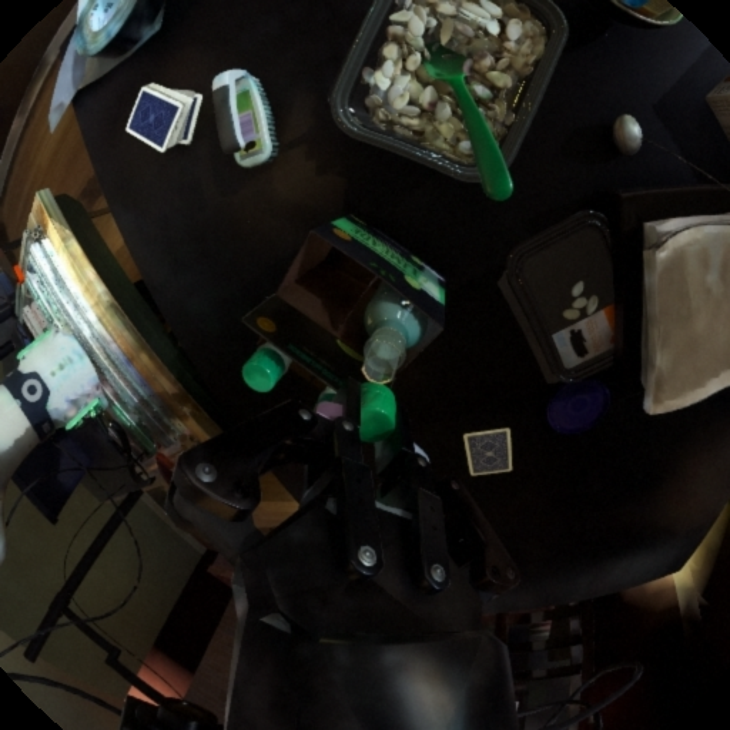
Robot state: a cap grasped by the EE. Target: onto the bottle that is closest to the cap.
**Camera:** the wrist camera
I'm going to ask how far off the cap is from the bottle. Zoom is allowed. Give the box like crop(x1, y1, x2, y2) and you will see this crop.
crop(300, 330, 450, 480)
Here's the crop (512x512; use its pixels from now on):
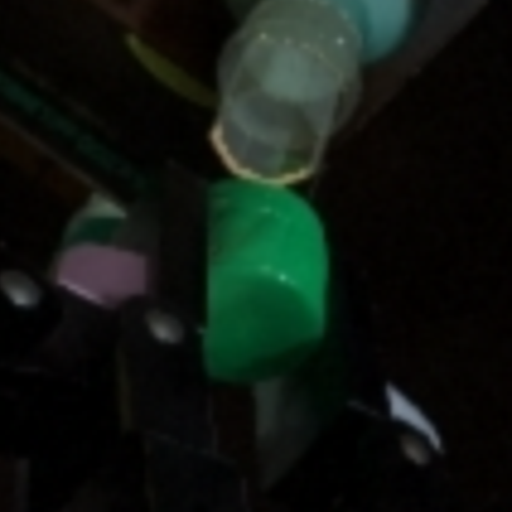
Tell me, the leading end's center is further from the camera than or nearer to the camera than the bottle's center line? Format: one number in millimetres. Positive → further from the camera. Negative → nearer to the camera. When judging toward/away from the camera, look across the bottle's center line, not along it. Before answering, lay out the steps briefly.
Leading end at (246, 240), bottle at (268, 137)
Gap along the axis ≈ 21.3 mm
Pushed straight on, it lands at (271, 164)
Its miss has a component of 24.3 px further from the camera
Scale that way ≈ 4.77 px/mm
Offset = 24.3 / 4.77 = 5.1 mm
Final answer: +5.1
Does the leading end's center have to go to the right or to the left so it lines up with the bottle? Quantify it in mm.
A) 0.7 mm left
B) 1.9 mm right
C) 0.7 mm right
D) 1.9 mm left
D
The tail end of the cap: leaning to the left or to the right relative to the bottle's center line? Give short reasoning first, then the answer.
Leading end at (246, 240)
10 mm back along its center line: (242, 283)
If it were straight, that would be at (232, 281)
The difference has a component of 10.4 px to the right
At about 6.67 px/mm, that's 10.4 / 6.67 = 1.6 mm
Its tail end leans asin(1.6 / 10) = 9° that way, so its leading end points to the left
Final answer: right
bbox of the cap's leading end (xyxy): [168, 178, 324, 296]
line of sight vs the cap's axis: 41 deg
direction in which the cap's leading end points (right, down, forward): [0.07, -0.57, 0.82]
